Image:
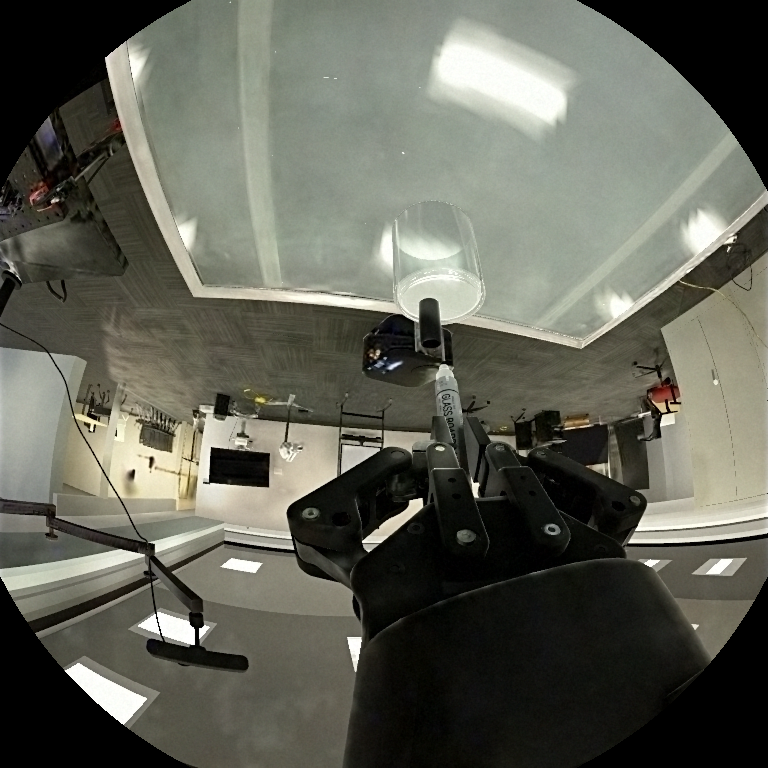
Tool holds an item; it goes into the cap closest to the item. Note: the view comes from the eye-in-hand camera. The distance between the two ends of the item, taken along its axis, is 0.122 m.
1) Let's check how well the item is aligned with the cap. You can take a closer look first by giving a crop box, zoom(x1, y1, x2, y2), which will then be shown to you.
zoom(390, 320, 490, 420)
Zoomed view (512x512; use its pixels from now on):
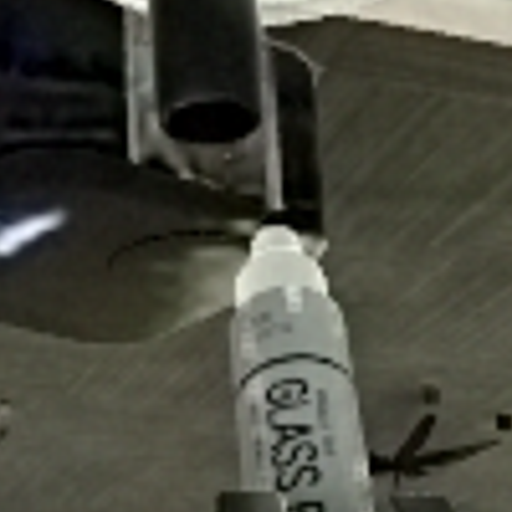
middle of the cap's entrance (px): (210, 122)
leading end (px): (270, 214)
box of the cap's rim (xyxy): [165, 100, 255, 143]
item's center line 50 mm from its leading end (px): (305, 473)
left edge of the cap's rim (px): (165, 124)
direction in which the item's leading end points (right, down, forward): [0.06, -0.69, 0.72]
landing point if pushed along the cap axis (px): (265, 130)

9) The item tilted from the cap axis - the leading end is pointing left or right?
left

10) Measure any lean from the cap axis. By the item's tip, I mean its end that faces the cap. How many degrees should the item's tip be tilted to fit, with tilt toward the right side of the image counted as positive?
3°

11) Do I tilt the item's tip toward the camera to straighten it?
Yes.

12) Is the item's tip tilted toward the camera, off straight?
No.
